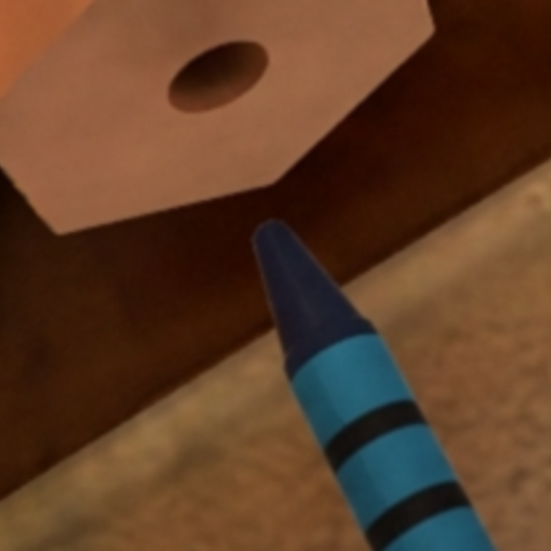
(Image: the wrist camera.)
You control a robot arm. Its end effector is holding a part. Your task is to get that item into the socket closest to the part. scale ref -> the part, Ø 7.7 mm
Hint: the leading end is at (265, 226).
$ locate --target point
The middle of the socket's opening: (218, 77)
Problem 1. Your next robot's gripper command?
Shift the part 2.2 mm to the right. Then guide it straight in.
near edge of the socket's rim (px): (205, 51)
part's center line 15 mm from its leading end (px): (352, 394)
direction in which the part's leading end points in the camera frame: [-0.43, -0.73, 0.53]
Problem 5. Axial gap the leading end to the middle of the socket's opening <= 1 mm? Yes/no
no
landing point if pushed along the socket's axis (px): (195, 91)
